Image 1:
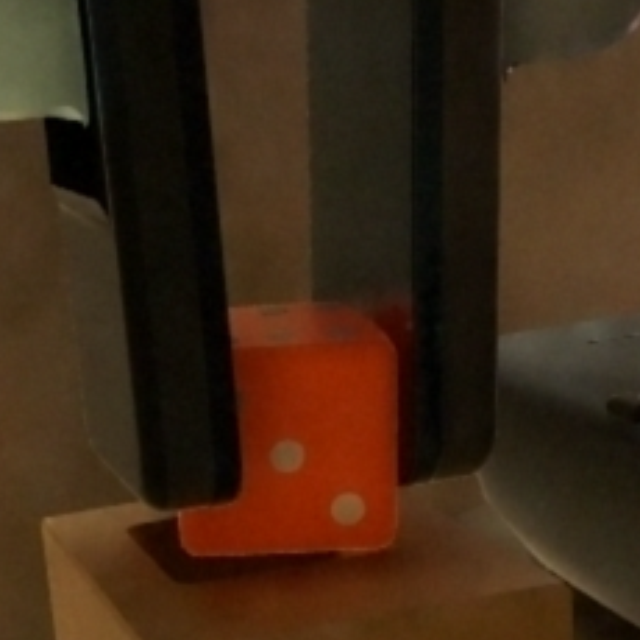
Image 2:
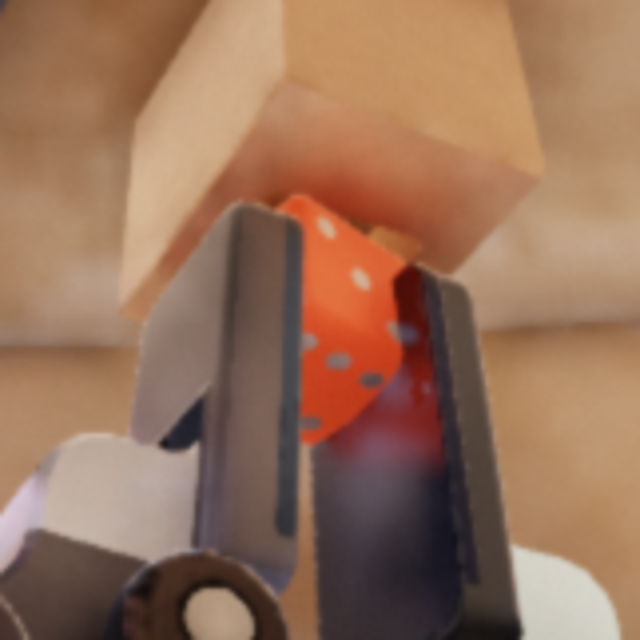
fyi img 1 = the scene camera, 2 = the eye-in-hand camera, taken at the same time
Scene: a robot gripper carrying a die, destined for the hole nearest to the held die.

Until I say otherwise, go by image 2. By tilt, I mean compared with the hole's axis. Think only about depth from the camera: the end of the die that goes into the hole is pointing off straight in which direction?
Away from the camera
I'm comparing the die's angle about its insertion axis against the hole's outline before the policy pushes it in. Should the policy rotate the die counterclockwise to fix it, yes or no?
Yes.
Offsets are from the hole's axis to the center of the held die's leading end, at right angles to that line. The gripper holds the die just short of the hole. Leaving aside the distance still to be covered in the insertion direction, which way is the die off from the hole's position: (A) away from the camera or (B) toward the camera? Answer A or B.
B
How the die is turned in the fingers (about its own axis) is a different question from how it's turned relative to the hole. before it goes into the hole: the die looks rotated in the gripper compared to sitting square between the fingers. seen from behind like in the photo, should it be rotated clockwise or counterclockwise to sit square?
counterclockwise
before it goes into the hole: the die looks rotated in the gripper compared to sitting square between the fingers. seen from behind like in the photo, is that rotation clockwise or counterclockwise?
clockwise
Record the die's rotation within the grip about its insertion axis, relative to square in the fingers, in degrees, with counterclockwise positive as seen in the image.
-13°
